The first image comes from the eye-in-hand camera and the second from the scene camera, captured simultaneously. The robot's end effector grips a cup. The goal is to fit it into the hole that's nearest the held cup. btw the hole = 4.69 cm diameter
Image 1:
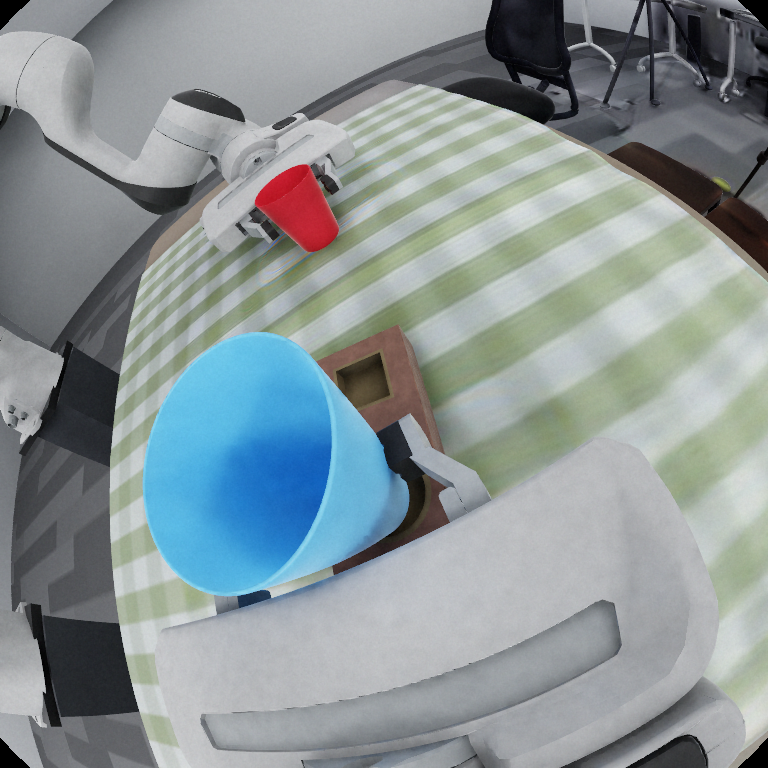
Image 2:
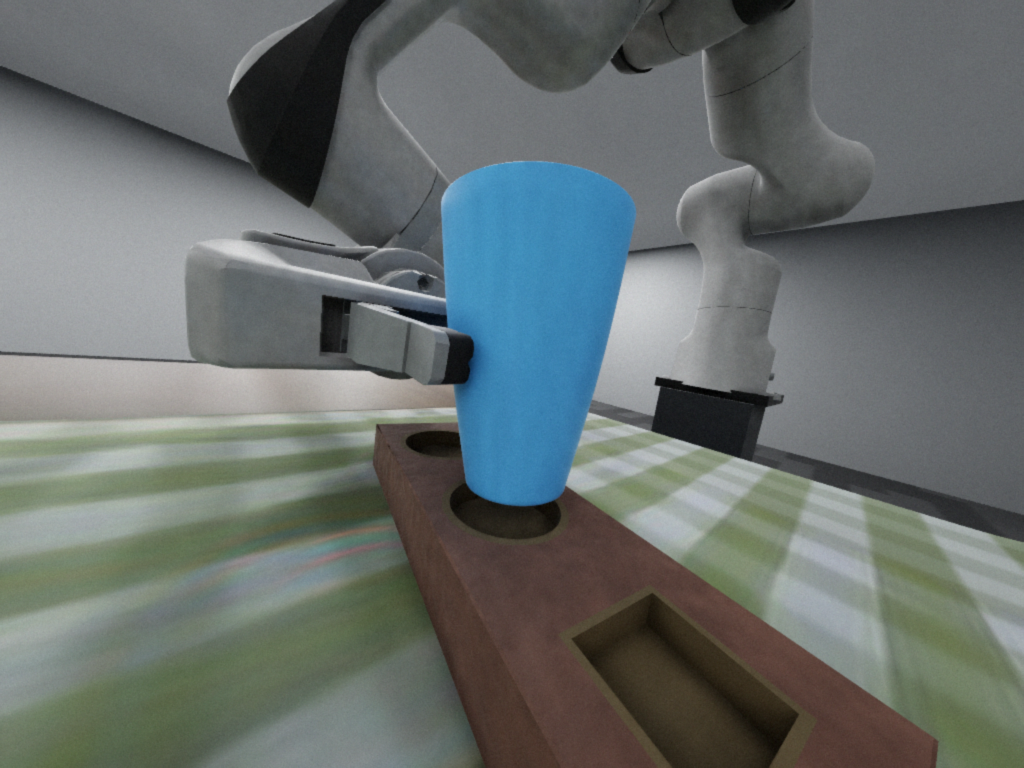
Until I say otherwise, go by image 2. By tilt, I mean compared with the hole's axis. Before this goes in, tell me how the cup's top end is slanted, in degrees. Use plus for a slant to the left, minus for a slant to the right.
+4°
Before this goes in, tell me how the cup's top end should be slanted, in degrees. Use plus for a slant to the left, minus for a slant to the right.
-4°
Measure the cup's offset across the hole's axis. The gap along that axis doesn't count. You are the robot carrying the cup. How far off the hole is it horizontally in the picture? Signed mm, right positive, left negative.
+2.6 mm
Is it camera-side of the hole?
No.
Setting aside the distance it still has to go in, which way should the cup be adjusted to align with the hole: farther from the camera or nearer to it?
Nearer
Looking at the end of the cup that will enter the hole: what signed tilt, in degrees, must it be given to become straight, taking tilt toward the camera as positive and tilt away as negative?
-2°
